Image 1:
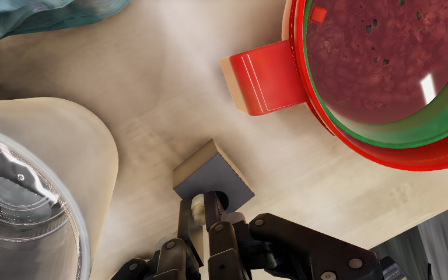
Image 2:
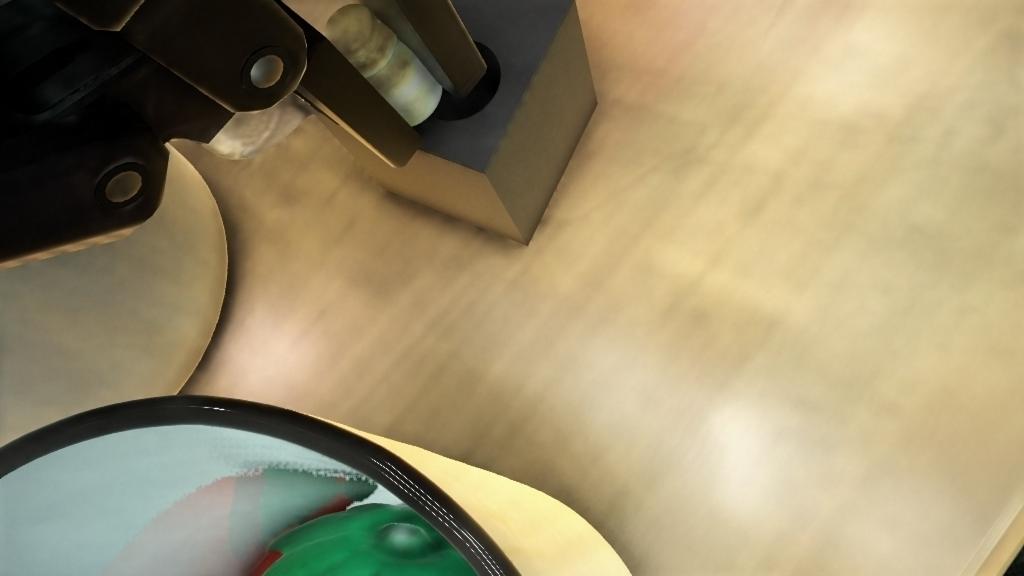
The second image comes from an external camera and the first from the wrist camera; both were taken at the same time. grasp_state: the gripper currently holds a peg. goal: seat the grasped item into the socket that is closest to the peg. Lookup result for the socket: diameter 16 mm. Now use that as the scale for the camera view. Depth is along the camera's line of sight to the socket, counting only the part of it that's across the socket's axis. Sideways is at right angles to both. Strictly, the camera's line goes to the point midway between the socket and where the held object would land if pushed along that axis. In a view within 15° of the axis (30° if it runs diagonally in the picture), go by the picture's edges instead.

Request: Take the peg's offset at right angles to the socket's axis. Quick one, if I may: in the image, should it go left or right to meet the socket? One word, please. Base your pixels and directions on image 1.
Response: right

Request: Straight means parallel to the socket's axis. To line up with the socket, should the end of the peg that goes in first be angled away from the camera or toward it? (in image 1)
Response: toward

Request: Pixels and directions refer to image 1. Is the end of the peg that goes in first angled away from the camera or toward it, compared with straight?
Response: away

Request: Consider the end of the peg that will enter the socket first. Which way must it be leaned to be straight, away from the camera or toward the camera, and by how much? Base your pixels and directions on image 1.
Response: Toward the camera, 2°

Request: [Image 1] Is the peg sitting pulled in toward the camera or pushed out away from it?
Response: Pulled in toward the camera, 2.5 mm.

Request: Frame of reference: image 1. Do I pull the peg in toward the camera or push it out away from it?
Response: Push it out away from the camera, 2.5 mm.

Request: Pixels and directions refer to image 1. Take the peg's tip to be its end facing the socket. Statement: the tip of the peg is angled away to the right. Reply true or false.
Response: true

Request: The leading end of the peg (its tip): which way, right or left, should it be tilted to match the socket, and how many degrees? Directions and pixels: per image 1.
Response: Left, 6°

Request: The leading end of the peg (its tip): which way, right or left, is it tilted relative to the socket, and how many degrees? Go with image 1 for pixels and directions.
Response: Right, 6°
